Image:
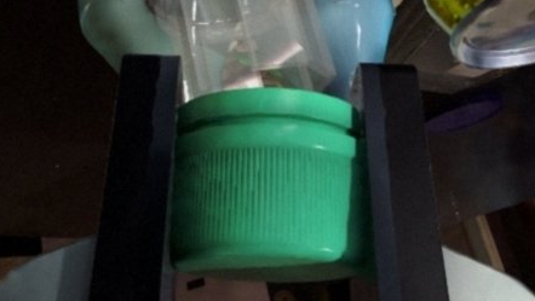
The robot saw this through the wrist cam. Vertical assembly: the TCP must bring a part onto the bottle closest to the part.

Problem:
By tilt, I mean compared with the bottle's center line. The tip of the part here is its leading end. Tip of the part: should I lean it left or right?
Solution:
Left.

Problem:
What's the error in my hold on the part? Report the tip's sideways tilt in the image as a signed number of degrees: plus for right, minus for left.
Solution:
14°
